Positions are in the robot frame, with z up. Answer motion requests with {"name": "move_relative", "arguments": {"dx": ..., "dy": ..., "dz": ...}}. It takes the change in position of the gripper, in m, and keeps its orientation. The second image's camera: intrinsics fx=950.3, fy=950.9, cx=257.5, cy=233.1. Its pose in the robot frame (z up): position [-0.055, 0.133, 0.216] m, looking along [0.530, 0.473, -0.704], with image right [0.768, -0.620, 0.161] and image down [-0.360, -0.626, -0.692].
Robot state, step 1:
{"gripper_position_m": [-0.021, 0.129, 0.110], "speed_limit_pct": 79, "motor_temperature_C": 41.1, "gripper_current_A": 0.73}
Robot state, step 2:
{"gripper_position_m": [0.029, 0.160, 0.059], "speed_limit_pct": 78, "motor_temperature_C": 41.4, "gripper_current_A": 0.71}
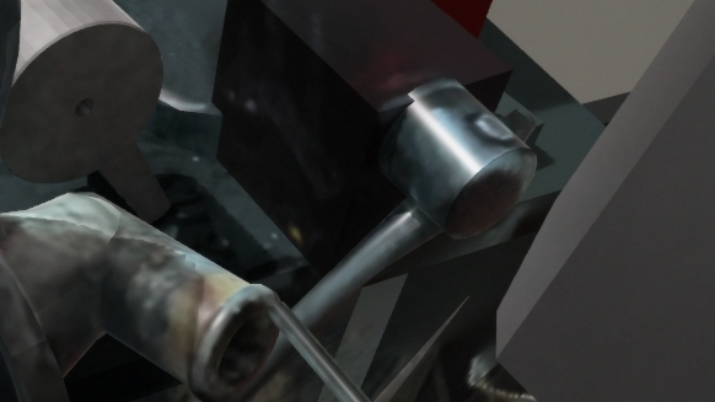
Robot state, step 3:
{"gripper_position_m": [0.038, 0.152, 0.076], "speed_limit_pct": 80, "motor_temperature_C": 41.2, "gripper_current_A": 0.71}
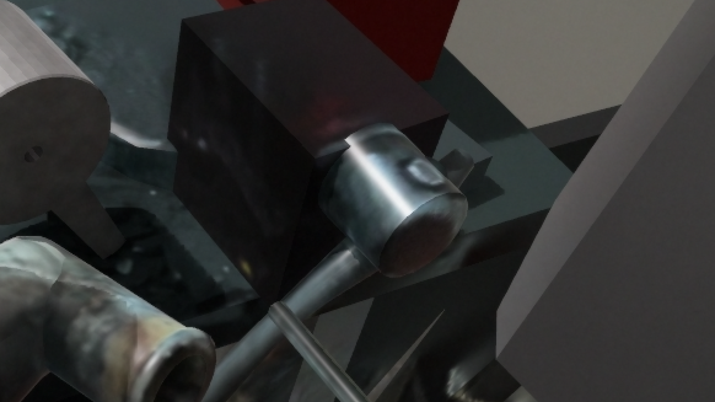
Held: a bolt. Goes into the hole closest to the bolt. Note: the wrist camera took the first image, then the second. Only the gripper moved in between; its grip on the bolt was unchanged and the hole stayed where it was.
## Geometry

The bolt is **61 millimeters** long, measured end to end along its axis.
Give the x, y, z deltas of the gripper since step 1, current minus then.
[0.059, 0.023, -0.034]
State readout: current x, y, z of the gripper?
[0.038, 0.152, 0.076]
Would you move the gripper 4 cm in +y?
{"name": "move_relative", "arguments": {"dx": 0.000, "dy": 0.040, "dz": 0.000}}
